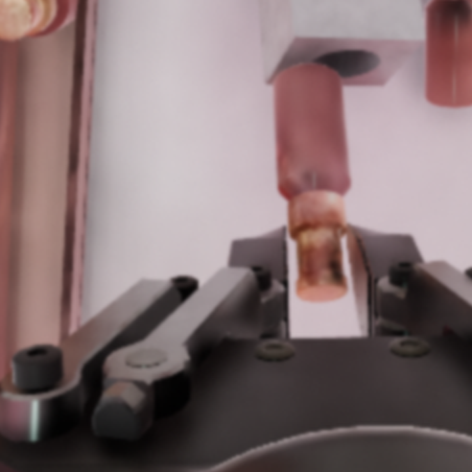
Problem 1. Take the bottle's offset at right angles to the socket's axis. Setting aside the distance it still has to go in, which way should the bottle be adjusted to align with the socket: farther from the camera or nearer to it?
Farther
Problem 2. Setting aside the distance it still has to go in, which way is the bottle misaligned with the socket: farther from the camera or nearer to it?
Nearer
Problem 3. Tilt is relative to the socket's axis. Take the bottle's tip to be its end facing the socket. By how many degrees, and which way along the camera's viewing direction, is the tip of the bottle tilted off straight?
9.8° away from the camera
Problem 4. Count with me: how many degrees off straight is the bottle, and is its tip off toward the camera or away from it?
9.8 degrees, away from the camera.
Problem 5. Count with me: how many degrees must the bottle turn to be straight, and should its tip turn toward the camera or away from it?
9.8 degrees, toward the camera.
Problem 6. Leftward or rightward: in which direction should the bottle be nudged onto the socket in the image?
Rightward
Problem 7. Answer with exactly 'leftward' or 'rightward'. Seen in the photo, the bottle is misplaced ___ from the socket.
leftward
